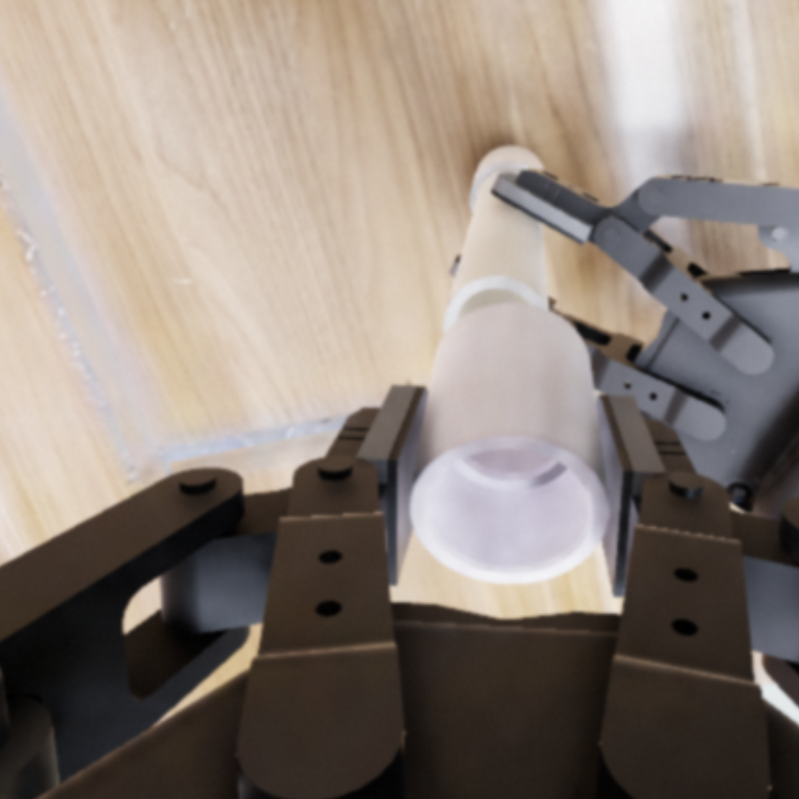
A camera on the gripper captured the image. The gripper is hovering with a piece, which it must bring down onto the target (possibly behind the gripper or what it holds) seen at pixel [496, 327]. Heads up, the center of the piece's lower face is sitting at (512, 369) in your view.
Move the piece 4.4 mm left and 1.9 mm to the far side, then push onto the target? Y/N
No. Tilt the piece's tail end 9° to the near side, pivoting on its leading end. Then make that move, and slide it straight on.
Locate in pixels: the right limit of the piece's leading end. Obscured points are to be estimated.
(590, 374)
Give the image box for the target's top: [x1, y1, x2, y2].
[443, 277, 548, 375]
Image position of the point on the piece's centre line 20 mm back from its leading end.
(510, 426)
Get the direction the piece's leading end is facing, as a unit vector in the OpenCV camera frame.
[0.04, -0.49, 0.87]
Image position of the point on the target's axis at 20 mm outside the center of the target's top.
(493, 360)
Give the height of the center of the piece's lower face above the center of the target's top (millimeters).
28.0
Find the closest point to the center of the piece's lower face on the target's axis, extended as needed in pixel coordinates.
(491, 375)
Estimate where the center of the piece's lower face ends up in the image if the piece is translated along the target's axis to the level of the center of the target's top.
(514, 321)
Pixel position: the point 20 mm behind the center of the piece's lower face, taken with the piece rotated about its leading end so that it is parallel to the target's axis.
(510, 413)
